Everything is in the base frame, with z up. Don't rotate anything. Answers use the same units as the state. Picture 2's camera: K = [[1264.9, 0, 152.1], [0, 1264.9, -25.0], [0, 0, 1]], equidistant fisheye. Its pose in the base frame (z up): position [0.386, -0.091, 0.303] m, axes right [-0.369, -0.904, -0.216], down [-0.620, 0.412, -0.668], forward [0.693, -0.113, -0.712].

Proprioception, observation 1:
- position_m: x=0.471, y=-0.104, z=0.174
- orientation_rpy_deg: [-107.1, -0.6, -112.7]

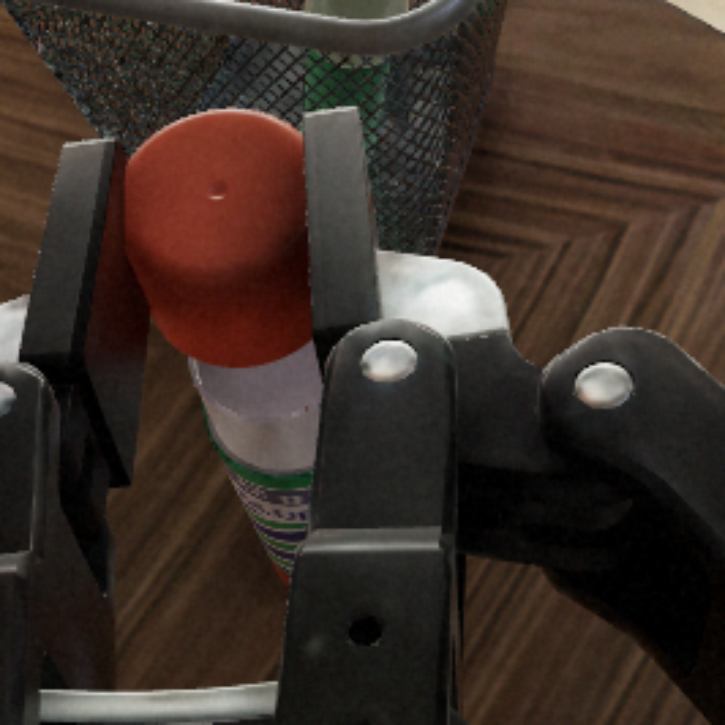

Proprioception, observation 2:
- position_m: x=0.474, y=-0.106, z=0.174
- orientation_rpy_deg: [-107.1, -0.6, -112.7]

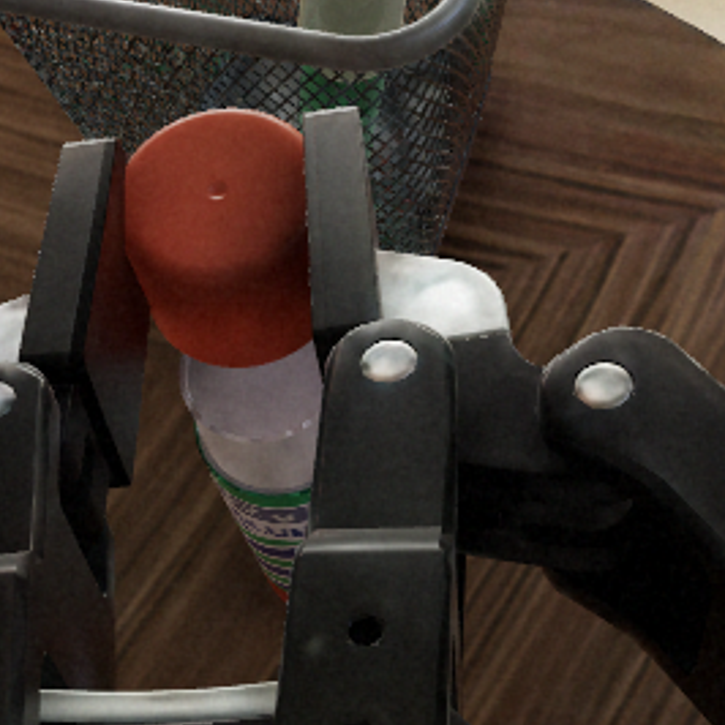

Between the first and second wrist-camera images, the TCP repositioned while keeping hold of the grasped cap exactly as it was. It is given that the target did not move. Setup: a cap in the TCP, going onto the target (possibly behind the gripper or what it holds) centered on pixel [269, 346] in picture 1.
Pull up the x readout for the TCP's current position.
0.474 m
